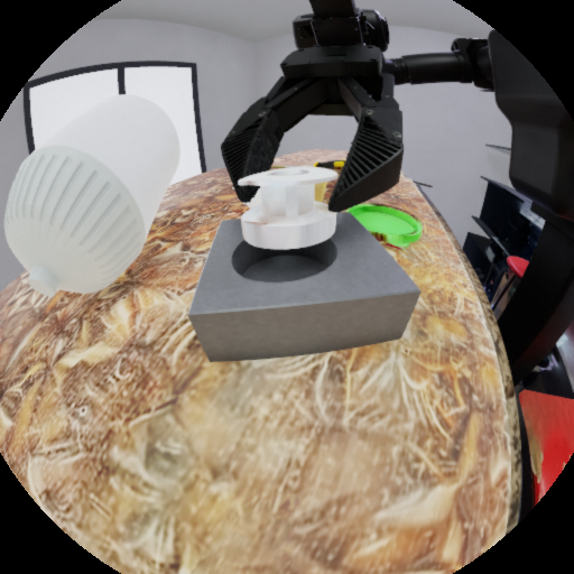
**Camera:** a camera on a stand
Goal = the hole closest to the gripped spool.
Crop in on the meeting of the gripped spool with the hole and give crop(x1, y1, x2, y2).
crop(170, 130, 360, 320)
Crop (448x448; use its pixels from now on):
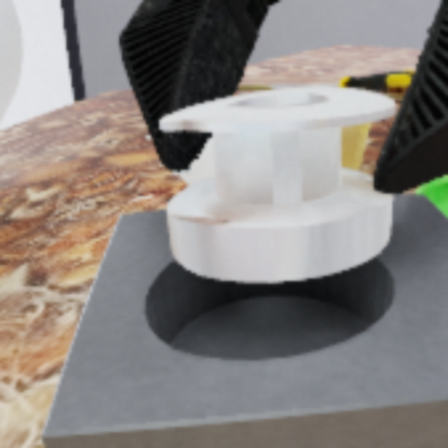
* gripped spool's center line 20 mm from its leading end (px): [273, 147]
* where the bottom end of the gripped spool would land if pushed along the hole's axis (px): [277, 244]
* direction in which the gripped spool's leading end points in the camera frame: [0.03, 0.79, 0.61]
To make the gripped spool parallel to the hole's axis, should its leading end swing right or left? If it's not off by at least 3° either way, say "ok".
ok
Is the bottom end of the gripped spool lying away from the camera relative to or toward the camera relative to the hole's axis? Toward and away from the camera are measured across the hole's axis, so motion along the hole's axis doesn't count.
away
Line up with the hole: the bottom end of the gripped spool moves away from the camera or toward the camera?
toward
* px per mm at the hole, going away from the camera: 2.3
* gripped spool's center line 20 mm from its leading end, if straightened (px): [273, 147]
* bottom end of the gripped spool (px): [276, 228]
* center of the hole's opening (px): [265, 283]
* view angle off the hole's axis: 62°
